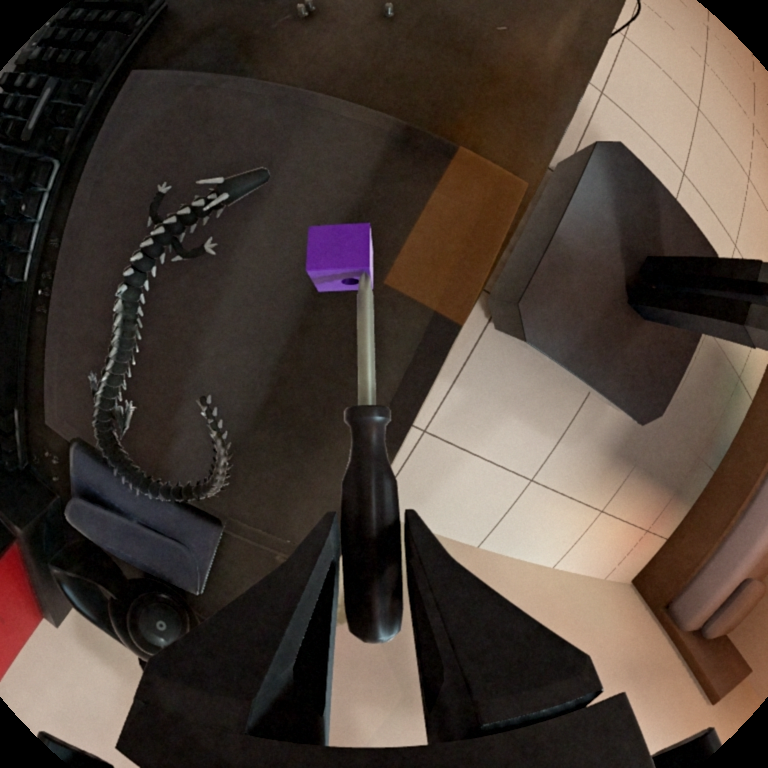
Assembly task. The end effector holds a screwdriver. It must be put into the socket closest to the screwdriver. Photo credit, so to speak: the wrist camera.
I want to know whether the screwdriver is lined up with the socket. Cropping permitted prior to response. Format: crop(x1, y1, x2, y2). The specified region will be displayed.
crop(310, 230, 430, 350)
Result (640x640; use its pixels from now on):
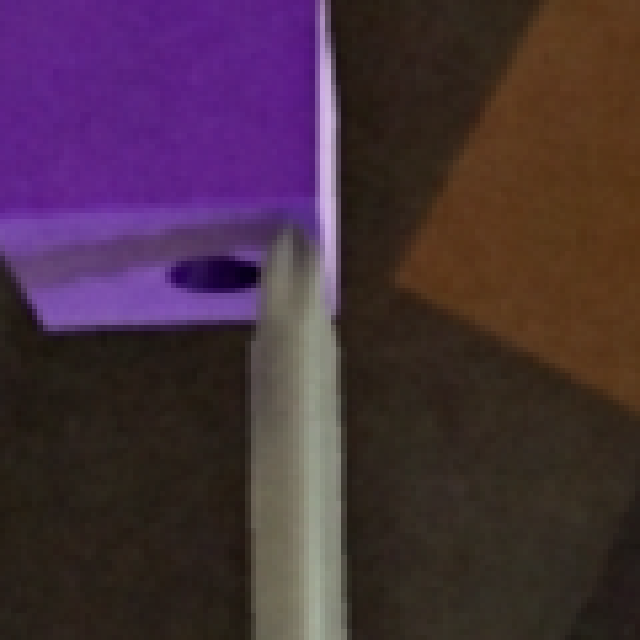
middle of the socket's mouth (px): (216, 276)
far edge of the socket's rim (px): (217, 294)
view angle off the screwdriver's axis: 56.5°
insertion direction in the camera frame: [-0.02, -1.00, 0.07]
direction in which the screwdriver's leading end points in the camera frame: [-0.03, -0.97, 0.26]

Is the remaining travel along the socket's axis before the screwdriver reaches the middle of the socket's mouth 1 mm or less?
yes
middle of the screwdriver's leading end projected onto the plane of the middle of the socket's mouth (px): (293, 224)
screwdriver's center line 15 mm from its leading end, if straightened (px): (293, 426)
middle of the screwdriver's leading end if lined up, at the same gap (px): (216, 278)

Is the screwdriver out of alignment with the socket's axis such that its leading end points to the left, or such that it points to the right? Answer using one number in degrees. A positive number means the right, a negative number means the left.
-0.2

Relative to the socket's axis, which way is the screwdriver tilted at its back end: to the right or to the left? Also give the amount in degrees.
0.2° right

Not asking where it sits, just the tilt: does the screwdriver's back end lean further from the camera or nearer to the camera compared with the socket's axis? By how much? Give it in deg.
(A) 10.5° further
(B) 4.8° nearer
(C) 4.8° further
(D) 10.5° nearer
D

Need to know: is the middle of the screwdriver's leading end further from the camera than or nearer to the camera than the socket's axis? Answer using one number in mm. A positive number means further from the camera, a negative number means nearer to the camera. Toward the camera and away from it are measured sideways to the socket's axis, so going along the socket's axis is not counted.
-10.2

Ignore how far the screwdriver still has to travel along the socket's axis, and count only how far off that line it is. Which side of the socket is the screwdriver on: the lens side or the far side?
the lens side
